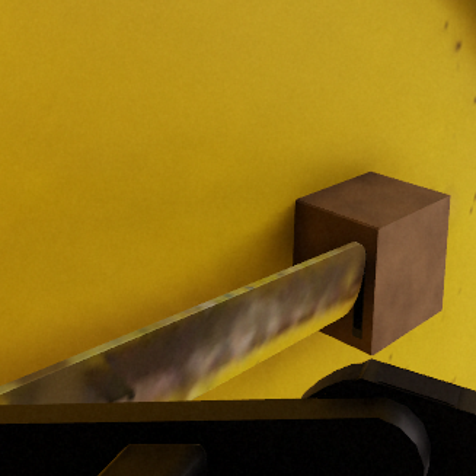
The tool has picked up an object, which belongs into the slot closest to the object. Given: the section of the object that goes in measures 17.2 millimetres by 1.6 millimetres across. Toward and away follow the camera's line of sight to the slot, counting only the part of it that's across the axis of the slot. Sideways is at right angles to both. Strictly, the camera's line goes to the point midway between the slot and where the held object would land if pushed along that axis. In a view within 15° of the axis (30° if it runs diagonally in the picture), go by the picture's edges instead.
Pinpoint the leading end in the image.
[360, 273]
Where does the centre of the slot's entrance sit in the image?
[359, 293]
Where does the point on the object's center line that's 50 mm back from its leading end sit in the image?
[228, 335]
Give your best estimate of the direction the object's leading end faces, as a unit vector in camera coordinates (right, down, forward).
[0.50, 0.00, 0.86]
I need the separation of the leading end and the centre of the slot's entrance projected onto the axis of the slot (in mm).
1.1 mm
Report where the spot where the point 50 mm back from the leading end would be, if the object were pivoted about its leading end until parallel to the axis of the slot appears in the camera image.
[197, 358]
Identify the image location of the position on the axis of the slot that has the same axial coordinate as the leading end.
[356, 295]
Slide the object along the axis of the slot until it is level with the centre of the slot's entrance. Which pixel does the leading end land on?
[363, 271]
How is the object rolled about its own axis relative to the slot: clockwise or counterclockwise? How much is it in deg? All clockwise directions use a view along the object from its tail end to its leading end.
clockwise, 3.6°
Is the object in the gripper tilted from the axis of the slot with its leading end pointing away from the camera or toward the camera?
away
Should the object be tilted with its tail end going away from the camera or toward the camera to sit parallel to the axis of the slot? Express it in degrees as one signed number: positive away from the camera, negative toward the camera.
+11.5
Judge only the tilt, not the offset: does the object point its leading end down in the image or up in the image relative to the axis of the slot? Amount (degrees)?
down, 1.1°
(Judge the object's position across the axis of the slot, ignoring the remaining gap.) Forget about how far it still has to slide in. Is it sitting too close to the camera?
Yes
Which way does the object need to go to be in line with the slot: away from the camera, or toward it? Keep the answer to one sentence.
It needs to go away from the camera.
